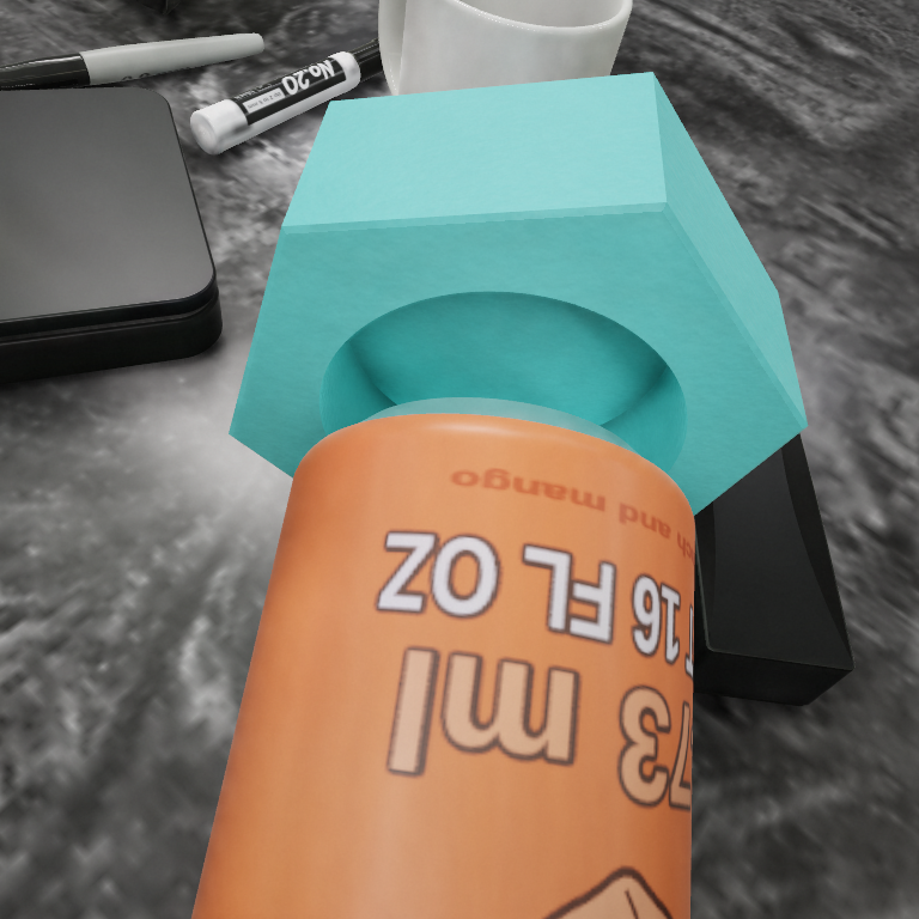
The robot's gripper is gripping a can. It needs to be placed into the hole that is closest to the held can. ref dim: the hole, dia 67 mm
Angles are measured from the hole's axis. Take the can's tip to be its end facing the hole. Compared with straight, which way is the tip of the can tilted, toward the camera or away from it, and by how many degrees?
Toward the camera, 14°
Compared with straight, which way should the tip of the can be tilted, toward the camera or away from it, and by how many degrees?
Away from the camera, 14°
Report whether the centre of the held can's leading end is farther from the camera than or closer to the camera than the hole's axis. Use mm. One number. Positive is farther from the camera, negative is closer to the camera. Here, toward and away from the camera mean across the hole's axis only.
-4
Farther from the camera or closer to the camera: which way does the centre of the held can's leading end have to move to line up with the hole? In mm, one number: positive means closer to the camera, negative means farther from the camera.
-4
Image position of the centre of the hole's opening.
(499, 432)
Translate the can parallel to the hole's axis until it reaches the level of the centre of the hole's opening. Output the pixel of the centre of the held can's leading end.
(500, 420)
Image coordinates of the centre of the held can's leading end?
(496, 464)
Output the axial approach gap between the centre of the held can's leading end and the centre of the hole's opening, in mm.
10
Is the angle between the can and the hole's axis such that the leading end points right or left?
Right
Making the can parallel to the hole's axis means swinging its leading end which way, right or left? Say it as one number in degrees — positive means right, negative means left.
-2
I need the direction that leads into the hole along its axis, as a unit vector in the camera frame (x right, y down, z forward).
[0.10, -0.79, 0.60]
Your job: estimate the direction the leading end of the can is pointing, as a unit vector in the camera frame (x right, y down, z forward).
[0.13, -0.91, 0.39]
